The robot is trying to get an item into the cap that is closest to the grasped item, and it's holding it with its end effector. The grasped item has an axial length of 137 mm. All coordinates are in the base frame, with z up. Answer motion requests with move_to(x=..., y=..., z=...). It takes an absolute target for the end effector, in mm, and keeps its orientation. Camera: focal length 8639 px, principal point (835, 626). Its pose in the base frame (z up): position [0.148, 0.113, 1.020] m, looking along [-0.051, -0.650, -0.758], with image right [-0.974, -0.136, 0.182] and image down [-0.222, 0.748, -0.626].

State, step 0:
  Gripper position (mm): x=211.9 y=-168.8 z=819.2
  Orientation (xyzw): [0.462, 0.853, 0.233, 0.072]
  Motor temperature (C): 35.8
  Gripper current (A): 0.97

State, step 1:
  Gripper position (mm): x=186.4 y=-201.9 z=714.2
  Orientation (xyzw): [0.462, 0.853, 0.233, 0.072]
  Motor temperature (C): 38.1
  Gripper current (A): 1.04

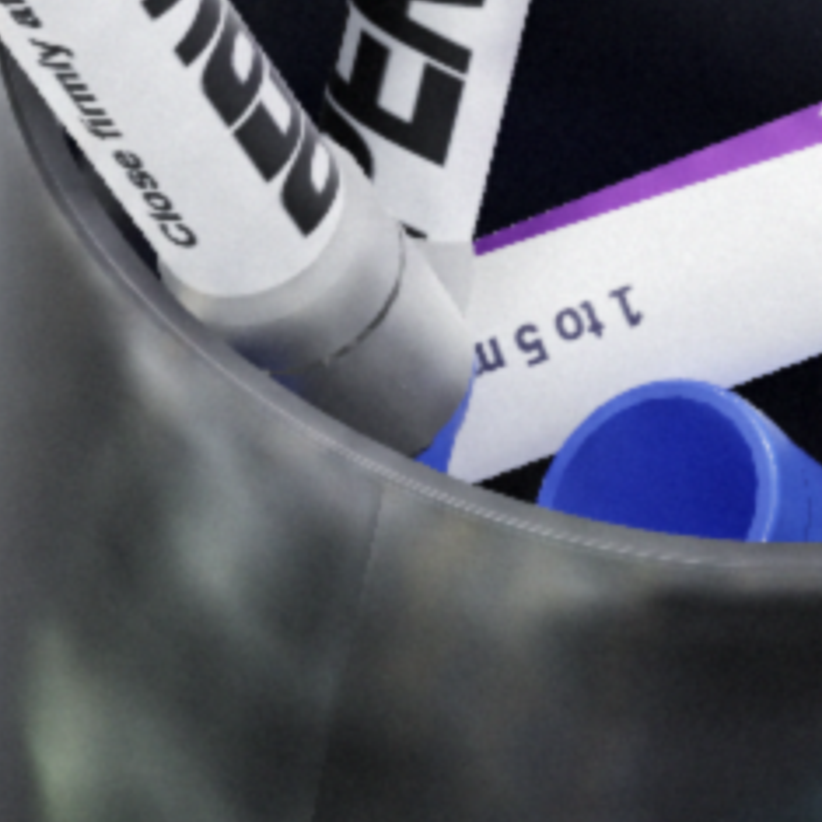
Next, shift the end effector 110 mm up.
move_to(x=186.4, y=-201.9, z=824.2)
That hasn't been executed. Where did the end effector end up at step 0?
x=211.9 y=-168.8 z=819.2
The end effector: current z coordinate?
714.2
